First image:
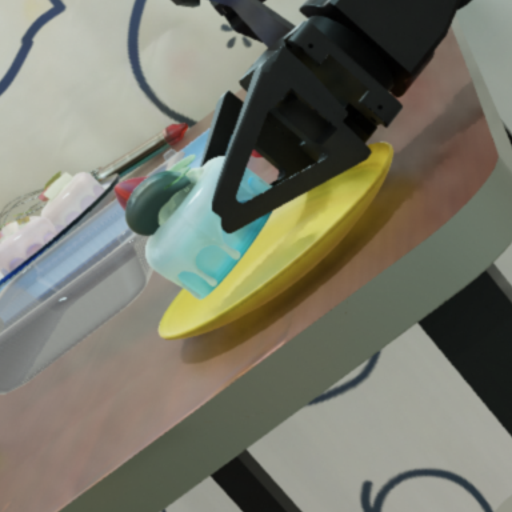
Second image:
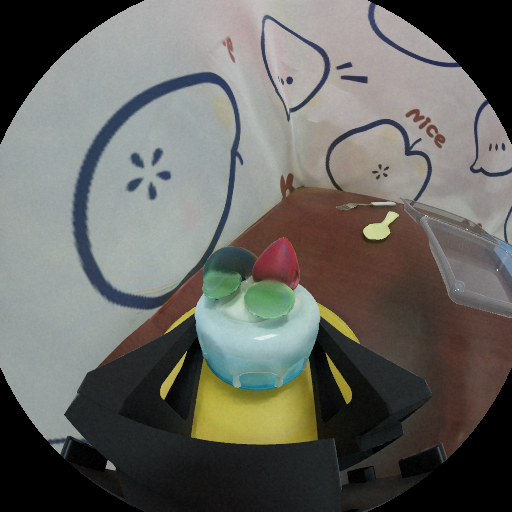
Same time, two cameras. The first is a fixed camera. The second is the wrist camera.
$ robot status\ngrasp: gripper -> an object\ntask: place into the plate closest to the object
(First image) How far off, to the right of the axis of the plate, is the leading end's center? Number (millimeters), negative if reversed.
-17.0

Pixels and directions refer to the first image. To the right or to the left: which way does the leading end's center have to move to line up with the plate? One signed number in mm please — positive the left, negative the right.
-17.0

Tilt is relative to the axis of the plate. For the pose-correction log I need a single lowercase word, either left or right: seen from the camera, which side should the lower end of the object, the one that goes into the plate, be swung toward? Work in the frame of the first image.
left

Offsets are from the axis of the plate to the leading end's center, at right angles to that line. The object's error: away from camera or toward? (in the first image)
Toward the camera.

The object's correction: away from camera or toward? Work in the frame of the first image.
Away from the camera.
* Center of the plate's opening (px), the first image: (274, 235)
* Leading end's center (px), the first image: (238, 245)
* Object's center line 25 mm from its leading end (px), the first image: (198, 216)
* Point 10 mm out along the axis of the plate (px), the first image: (262, 220)
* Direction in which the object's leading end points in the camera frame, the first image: [0.77, 0.60, 0.24]
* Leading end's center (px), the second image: (256, 344)
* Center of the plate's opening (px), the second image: (253, 374)
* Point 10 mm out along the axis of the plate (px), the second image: (252, 368)
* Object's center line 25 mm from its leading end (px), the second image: (257, 315)
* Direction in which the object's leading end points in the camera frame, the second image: [-0.01, 0.92, 0.38]
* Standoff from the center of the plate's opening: 8.2 mm
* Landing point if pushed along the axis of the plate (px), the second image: (257, 350)
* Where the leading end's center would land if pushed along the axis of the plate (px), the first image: (249, 258)

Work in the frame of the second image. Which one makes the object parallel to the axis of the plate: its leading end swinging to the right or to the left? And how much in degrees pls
6.6° right

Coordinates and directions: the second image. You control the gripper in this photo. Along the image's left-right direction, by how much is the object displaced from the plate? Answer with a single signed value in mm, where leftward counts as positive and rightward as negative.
-5.0 mm

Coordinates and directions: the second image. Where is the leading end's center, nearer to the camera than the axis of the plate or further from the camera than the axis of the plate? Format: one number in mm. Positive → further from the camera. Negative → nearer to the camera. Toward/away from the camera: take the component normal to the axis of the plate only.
16.4

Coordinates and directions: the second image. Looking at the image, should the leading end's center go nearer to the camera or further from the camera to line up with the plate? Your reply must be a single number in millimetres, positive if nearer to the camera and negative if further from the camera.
16.4
